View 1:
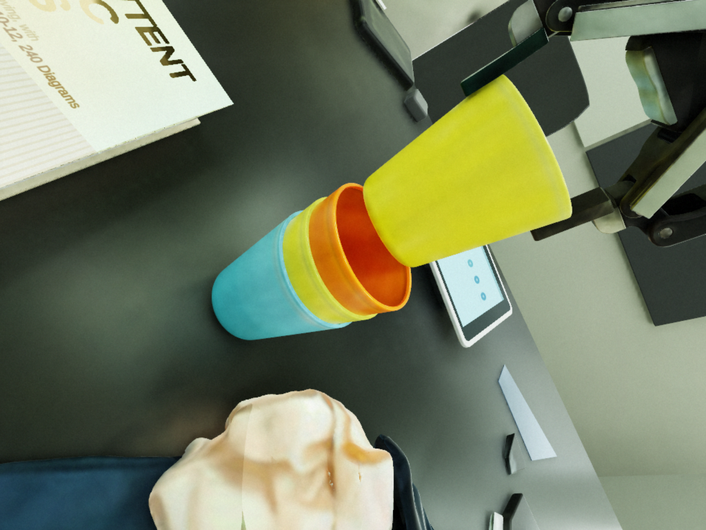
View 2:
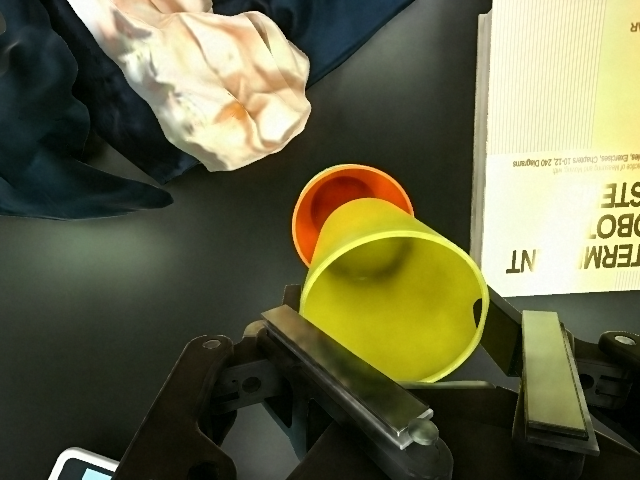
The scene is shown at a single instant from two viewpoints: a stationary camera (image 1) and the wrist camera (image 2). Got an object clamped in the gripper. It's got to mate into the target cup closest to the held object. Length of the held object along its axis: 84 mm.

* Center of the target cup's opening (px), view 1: (377, 244)
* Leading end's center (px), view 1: (385, 225)
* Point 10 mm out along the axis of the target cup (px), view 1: (391, 238)
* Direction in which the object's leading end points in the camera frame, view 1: [-0.83, 0.42, 0.37]
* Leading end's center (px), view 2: (364, 240)
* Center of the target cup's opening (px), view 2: (353, 227)
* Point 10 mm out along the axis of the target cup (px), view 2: (355, 230)
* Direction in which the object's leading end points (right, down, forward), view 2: [-0.02, -0.39, 0.92]
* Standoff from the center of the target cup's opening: 8 mm
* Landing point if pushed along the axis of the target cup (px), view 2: (363, 237)
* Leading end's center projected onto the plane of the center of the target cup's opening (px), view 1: (374, 230)

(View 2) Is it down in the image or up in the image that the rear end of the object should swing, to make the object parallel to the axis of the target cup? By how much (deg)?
Up, 10 degrees

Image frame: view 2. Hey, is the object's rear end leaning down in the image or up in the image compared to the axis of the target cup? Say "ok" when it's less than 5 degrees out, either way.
Down

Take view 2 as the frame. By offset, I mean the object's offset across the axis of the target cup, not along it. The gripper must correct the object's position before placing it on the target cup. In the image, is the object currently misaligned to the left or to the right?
To the right

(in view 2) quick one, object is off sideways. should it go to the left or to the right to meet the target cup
to the left

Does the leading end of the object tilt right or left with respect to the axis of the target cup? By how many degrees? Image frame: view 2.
Left, 1 degree

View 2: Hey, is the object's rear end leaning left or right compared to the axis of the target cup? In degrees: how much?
Right, 1 degree

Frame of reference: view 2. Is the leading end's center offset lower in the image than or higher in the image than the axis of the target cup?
Lower

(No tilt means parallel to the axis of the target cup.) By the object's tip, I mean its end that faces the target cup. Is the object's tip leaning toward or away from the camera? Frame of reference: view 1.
It's leaning toward the camera.

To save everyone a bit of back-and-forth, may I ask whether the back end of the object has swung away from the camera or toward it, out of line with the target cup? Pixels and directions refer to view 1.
Away
